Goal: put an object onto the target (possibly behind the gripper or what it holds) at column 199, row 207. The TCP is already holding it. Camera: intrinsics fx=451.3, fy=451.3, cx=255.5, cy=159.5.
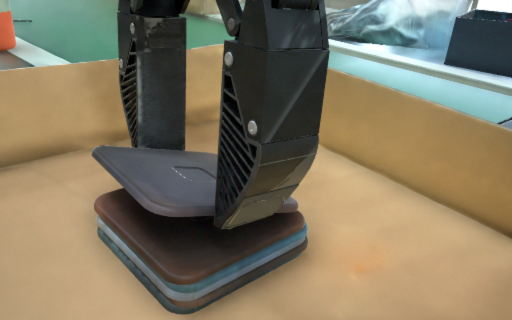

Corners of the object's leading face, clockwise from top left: (85, 149), (217, 157), (306, 211), (154, 218)
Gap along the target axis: 11.9 mm
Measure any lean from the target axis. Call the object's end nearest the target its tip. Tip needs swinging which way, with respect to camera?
Away from the camera.
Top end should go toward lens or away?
toward
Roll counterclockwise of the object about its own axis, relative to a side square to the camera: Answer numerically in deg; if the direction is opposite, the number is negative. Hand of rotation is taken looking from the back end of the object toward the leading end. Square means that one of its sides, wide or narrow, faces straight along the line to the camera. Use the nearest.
33.7
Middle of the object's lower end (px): (194, 180)
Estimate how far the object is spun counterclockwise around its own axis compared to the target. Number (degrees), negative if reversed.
-6.8
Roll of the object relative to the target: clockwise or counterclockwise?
Clockwise
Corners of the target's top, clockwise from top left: (86, 196), (214, 158), (313, 217), (176, 283)
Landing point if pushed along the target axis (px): (193, 202)
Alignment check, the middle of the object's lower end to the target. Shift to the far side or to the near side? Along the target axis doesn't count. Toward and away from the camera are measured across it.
Near side
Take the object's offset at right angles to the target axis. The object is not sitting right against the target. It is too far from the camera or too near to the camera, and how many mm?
Too far from the camera, by 3.7 mm.
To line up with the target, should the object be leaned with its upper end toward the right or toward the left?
Its upper end should be leaned toward the left.
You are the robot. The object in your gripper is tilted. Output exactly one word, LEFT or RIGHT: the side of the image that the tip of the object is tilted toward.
LEFT
